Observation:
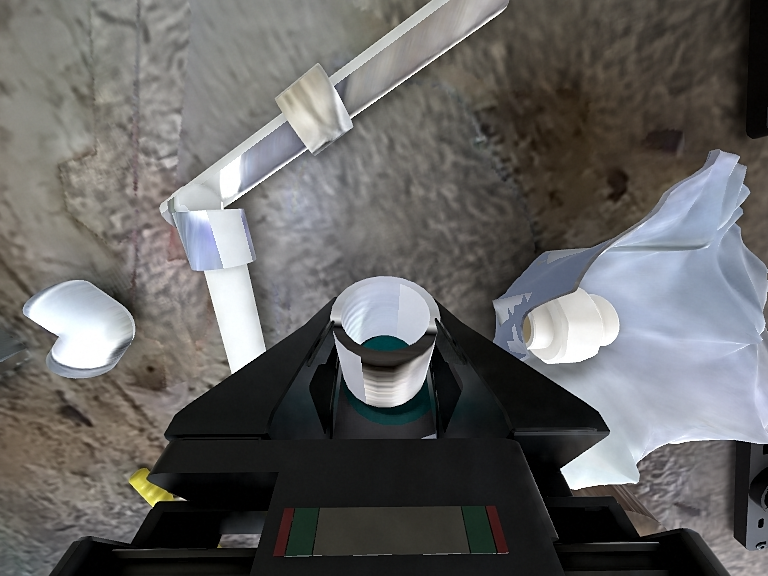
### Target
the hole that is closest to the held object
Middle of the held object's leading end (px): (384, 363)
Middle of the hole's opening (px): (391, 369)
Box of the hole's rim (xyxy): [349, 334, 434, 415]
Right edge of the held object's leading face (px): (425, 361)
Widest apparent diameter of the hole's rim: 85 px
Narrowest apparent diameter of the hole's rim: 81 px
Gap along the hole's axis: 6.6 mm
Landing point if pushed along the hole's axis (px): (385, 369)
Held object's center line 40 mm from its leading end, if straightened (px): (379, 315)
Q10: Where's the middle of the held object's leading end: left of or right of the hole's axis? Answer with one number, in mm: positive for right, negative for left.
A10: -3.6
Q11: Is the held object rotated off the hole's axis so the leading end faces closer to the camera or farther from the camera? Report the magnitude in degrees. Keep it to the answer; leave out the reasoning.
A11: 0°
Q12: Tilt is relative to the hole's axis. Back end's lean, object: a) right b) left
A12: a
